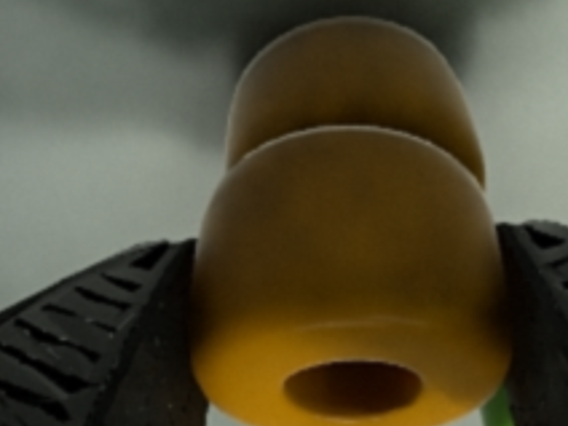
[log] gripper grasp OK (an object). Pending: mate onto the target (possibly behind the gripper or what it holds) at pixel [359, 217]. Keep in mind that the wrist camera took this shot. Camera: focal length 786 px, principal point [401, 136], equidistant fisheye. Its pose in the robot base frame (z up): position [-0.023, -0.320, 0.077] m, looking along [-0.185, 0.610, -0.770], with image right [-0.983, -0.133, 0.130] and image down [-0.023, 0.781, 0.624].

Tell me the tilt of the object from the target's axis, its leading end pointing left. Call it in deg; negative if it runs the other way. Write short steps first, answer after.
Leading end at [346, 212]
10 mm back along its center line: [349, 300]
If it were straight, that would be at [355, 291]
The difference has a component of 7.5 px left
At about 11.26 px/mm, that's 7.5 / 11.26 = 0.7 mm
Its tail end leans asin(0.7 / 10) = 4° that way, so its leading end points right
Final answer: -4
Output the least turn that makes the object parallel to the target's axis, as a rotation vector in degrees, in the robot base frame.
[8, -2, 0]
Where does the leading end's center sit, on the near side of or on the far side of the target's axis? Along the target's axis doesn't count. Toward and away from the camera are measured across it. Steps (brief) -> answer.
Leading end at [346, 212], target at [359, 217]
Gap along the axis ≈ 2.4 mm
Pushed straight on, it lands at [344, 196]
Its miss has a component of 23.2 px to the near side
Scale that way ≈ 7.12 px/mm
Offset = 23.2 / 7.12 = 3.3 mm
Final answer: Near side
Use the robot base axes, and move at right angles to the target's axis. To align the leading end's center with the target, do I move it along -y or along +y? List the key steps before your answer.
Move right ≈ 1.3 mm, along [-0.98, -0.18, 0.00]
Move to the far side ≈ 3.3 mm, along [-0.18, 0.98, 0.00]
y: 1.3 × -0.18 + 3.3 × 0.98 = 3.0 mm
Final answer: +y
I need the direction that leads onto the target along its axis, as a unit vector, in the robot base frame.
[0.00, 0.00, -1.00]
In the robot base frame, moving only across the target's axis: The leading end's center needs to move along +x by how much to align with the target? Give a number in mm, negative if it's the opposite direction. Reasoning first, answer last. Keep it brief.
Move right ≈ 1.3 mm, along [-0.98, -0.18, 0.00]
Move to the far side ≈ 3.3 mm, along [-0.18, 0.98, 0.00]
x: 1.3 × -0.98 + 3.3 × -0.18 = -1.9 mm
Final answer: -1.9
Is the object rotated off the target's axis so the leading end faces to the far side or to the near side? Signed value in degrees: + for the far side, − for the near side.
-8
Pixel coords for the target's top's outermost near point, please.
[348, 116]
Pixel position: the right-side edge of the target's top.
[485, 201]
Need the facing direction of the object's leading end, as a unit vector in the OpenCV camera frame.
[-0.07, -0.73, 0.68]
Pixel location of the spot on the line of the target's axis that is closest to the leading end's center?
[362, 234]
